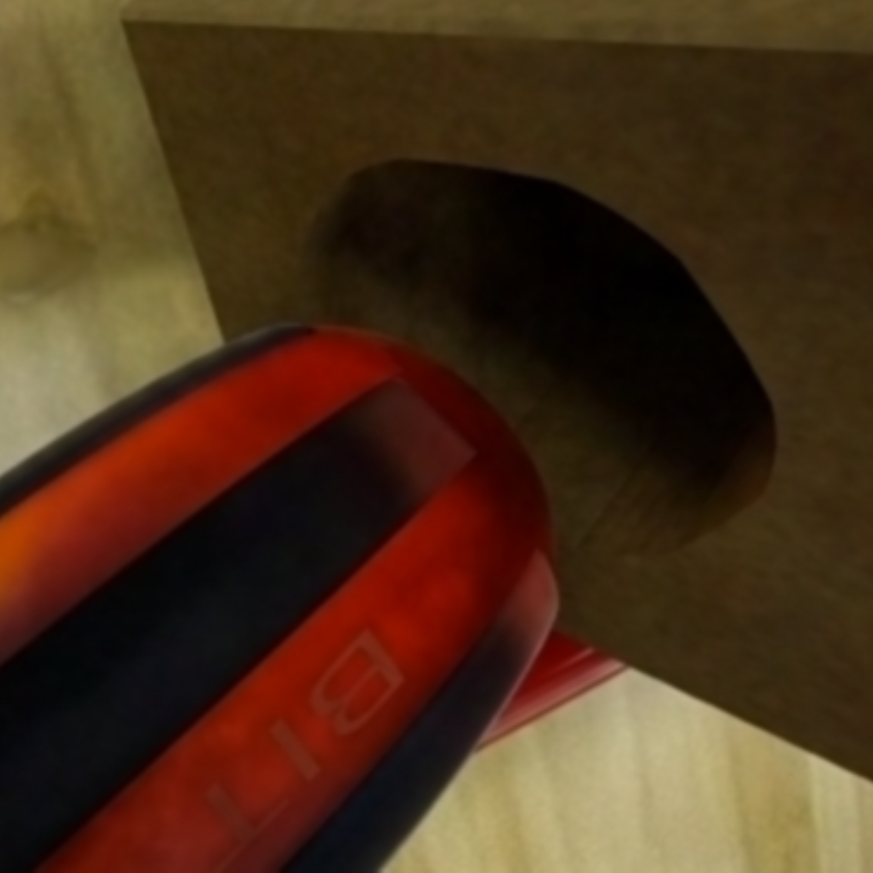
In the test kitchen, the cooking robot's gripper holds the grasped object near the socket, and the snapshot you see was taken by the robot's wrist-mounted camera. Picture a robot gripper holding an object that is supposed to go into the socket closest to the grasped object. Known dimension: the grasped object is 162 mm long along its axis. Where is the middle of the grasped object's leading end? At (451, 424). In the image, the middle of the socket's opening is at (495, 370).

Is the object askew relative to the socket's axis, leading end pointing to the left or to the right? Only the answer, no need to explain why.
Right
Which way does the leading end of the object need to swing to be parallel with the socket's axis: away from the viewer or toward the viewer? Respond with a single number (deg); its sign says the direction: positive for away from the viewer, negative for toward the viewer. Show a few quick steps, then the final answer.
If it were straight, the object would be seen about 55° from end-on
It's seen about 67° from end-on
Its rear end leans 67 - 55 = 12° away from the viewer, so its leading end points toward the viewer
Final answer: 12
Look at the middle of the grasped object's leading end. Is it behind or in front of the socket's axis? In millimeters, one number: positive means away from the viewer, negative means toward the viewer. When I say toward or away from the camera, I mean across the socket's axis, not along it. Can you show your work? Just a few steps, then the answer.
Leading end at (451, 424), socket at (495, 370)
Gap along the axis ≈ 5.2 mm
Pushed straight in, it lands at (495, 373)
Its miss has a component of 2.4 px away from the viewer
Scale that way ≈ 9.9 px/mm
Offset = 2.4 / 9.9 = 0.2 mm
Final answer: 0.2
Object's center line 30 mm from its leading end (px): (81, 748)
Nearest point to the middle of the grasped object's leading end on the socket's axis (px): (451, 421)
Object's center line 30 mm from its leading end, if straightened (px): (129, 796)
